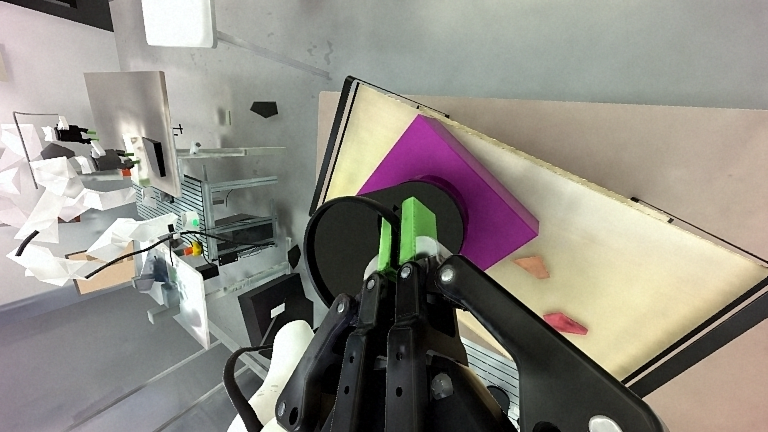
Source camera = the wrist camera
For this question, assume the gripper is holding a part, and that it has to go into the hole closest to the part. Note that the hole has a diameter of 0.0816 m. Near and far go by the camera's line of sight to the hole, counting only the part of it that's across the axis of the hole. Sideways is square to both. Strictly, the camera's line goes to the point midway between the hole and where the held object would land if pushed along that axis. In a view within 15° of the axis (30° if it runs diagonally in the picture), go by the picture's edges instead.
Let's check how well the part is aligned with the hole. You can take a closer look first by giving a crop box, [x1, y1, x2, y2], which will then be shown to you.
[290, 130, 540, 380]
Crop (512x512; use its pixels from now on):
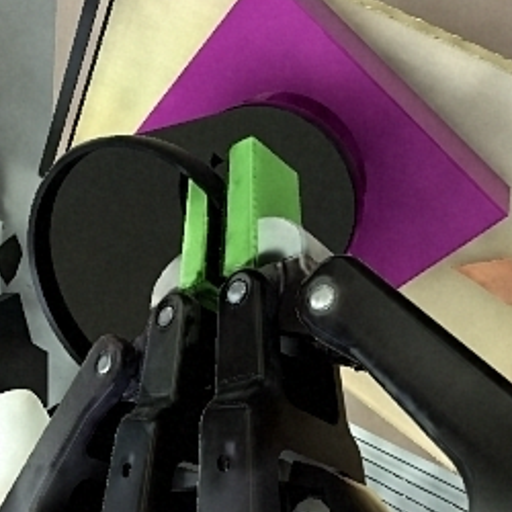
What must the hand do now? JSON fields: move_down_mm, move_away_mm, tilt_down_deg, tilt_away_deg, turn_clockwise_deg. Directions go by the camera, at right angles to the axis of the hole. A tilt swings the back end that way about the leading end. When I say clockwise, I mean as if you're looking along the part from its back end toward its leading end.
{"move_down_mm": -4.6, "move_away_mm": 5.5, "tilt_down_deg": -1, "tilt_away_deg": 0, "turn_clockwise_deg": 0}
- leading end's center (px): [268, 194]
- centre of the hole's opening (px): [279, 177]
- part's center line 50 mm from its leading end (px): [212, 229]
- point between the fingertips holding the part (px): [246, 173]
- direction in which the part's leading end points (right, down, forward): [0.51, -0.21, 0.83]
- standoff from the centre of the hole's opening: 29.8 mm
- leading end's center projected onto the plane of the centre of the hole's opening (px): [293, 180]
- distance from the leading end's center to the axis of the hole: 7.1 mm
